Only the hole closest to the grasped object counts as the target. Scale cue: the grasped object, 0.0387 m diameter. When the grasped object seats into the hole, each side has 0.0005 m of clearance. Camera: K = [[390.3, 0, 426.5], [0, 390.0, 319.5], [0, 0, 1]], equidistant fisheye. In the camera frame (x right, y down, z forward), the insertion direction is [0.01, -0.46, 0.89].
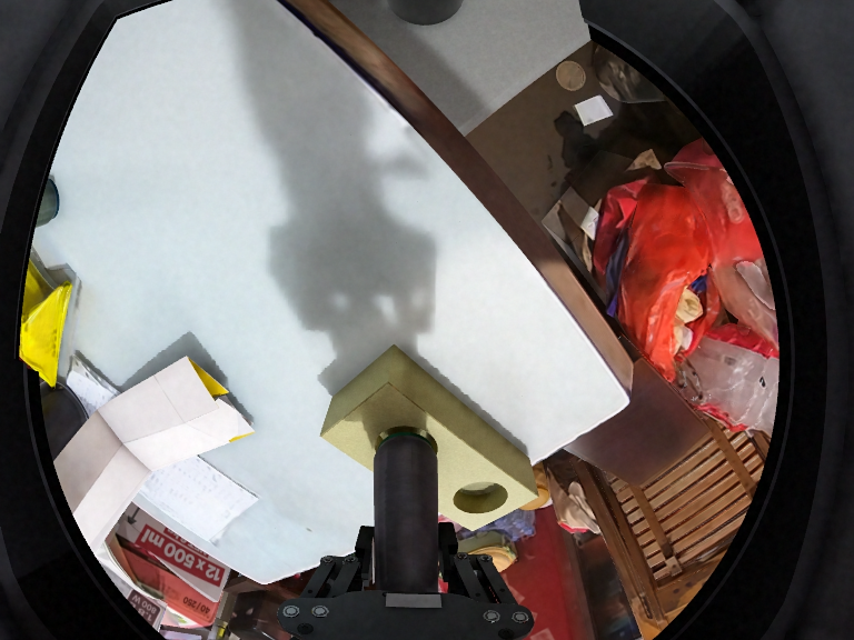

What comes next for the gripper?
Tilt the grasped object's back end 3.0° left and 3.7° to the far side, pivoting on its leading end. Shift the grasped object 0.7 mm to the near side. Then guide it straight in.
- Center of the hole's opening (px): (406, 448)
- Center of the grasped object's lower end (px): (405, 452)
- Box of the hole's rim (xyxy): [374, 426, 437, 469]
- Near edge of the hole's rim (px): (407, 426)
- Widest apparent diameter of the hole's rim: 64 px
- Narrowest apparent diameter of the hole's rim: 43 px
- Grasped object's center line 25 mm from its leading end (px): (405, 482)
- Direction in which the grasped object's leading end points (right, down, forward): [-0.05, -0.40, 0.91]
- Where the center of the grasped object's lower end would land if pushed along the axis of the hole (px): (405, 449)
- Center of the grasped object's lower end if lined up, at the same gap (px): (405, 452)
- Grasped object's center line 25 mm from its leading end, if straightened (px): (403, 483)
